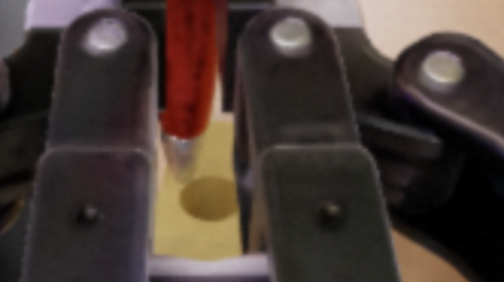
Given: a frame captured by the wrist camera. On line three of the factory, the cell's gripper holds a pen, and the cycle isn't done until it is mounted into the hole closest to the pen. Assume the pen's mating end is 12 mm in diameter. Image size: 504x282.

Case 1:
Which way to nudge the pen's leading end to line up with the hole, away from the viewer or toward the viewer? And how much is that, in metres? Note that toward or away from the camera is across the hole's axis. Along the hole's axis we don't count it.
0.003 m away
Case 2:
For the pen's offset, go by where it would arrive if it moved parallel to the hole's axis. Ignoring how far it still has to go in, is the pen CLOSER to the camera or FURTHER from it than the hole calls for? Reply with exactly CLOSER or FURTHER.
CLOSER
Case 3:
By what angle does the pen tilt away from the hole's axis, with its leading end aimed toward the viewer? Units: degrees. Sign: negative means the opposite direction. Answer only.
-2
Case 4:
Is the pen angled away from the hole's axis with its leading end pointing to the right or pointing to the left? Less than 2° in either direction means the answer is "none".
none
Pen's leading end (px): [183, 179]
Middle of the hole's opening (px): [211, 198]
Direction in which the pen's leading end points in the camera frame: [-0.03, 0.83, 0.56]
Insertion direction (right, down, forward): [-0.01, 0.85, 0.53]
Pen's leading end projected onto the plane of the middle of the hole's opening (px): [183, 207]
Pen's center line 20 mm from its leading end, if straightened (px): [183, 101]
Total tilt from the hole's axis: 2°
